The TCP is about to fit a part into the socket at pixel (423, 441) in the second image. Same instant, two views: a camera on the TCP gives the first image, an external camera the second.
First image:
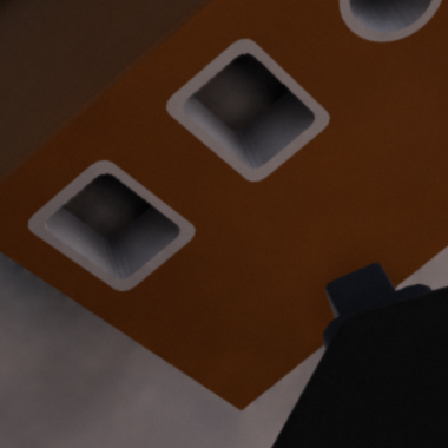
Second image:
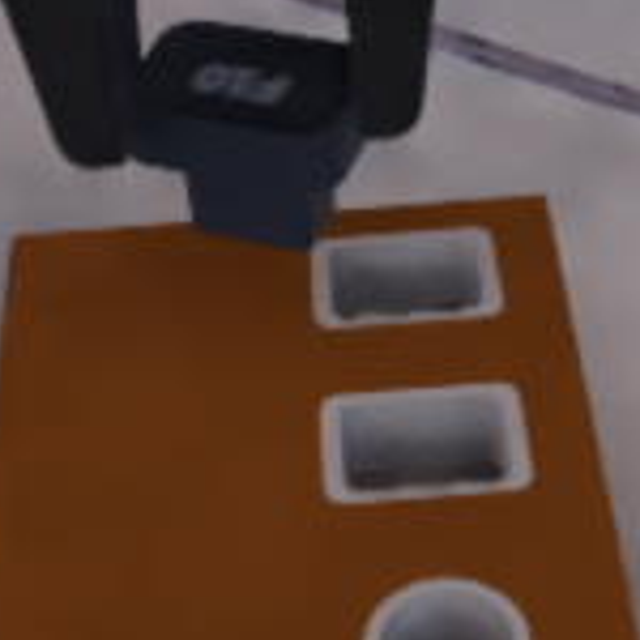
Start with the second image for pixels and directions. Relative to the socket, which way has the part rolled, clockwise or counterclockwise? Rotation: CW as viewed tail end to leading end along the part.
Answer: clockwise
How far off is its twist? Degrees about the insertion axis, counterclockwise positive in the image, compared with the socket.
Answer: -23.9
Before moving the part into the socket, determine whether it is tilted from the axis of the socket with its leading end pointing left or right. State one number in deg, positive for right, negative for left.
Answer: 1.2
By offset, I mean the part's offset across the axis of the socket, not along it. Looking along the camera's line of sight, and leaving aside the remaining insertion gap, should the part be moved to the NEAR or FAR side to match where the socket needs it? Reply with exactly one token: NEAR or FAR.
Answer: NEAR
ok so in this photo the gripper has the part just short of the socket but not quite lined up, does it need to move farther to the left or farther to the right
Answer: farther to the right
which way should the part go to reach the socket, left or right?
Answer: right
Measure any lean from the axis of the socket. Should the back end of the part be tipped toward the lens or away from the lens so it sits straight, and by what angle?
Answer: Away from the lens, 1.6°
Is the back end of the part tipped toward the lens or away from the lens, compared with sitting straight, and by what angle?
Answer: Toward the lens, 1.6°
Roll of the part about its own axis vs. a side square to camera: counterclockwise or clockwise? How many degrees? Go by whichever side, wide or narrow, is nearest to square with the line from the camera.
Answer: clockwise, 27.6 degrees
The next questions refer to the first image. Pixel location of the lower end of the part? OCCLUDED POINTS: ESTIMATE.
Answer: (361, 304)
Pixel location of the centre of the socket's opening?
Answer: (250, 113)
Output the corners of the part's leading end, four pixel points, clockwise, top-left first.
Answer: (323, 284), (380, 260), (398, 323), (343, 347)
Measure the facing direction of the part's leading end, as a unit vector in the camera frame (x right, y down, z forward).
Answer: [-0.36, -0.59, 0.73]
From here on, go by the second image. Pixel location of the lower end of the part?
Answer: (264, 215)
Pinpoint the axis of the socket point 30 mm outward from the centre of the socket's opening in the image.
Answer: (406, 98)
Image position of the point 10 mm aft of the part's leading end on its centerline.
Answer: (248, 94)
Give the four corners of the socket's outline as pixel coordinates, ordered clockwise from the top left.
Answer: (338, 405), (499, 392), (513, 479), (344, 492)
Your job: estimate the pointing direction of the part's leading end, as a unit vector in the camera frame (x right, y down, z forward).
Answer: [0.08, 0.80, 0.60]
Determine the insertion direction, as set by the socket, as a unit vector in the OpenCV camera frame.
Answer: [0.06, 0.82, 0.58]
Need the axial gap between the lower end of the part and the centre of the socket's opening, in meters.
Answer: 0.020 m
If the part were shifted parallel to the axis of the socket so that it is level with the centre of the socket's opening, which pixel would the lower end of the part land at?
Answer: (288, 437)
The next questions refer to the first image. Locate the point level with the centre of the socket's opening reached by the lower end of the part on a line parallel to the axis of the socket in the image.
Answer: (298, 174)
